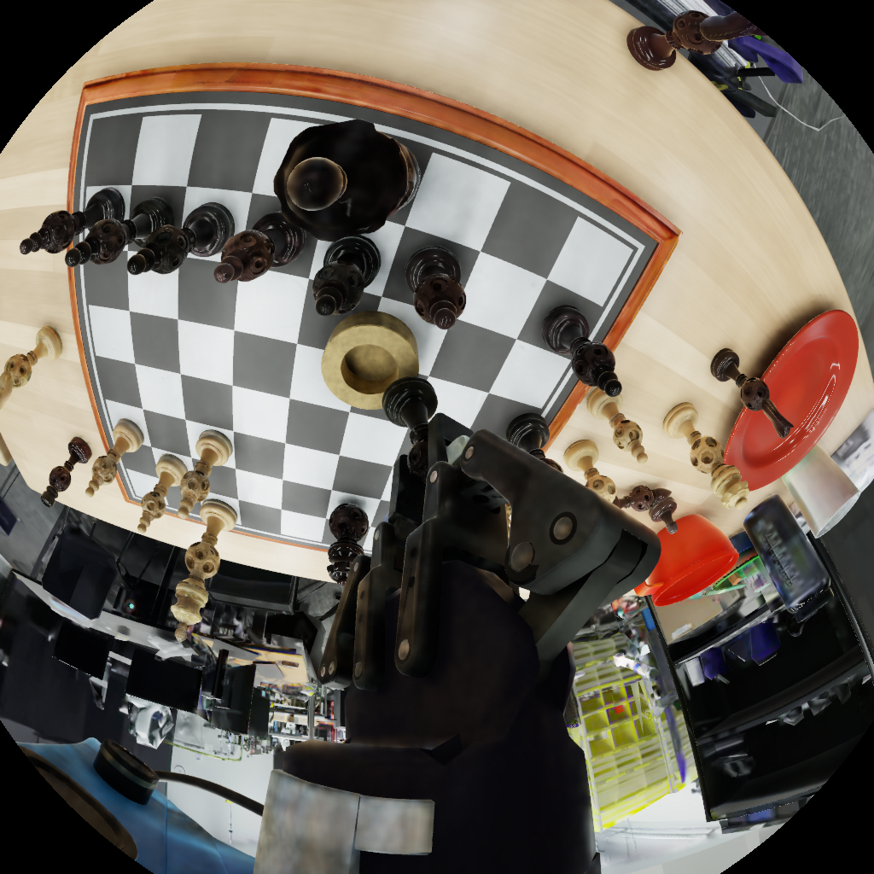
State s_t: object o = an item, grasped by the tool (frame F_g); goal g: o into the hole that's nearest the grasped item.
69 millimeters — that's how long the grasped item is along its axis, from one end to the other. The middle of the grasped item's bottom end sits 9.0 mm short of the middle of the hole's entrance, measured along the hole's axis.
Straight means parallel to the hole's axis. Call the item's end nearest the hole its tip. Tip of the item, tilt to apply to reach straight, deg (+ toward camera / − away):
-4°

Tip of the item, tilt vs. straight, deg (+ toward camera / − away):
4°

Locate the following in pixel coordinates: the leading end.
(408, 397)

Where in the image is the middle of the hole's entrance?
(369, 370)

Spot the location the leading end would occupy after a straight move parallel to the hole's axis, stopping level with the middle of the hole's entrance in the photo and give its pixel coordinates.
(408, 388)

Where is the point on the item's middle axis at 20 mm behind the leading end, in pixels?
(418, 423)

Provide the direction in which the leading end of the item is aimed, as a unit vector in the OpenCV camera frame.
[-0.29, -0.70, 0.65]

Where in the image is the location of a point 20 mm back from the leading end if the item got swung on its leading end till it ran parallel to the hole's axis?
(409, 421)

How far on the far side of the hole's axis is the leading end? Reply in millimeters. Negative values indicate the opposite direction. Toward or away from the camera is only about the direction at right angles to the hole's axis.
9.6

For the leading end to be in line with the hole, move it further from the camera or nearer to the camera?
Nearer

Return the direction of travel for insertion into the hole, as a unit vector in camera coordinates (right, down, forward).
[-0.08, -0.66, 0.75]

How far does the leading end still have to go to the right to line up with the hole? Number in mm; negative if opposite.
-21.0

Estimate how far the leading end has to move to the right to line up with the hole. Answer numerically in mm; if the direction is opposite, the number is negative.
-21.0
